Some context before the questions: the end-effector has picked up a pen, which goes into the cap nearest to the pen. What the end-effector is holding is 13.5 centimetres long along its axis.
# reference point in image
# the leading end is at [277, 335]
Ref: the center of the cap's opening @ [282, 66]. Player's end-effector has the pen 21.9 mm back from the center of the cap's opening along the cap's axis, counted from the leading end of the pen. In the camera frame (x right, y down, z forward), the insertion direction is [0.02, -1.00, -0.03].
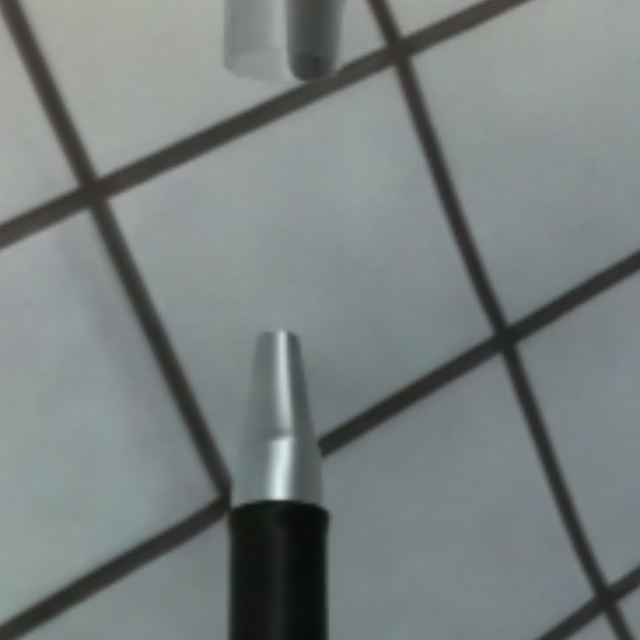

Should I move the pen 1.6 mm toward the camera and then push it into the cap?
No. Swing the pen's tail end 12.5° away from the camera, pivoting on its leading end. Then make that move, and slide it straight in.
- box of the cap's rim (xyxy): [227, 50, 336, 80]
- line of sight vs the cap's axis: 74.6°
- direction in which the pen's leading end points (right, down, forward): [-0.01, -0.98, 0.19]
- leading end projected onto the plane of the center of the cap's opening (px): [281, 71]
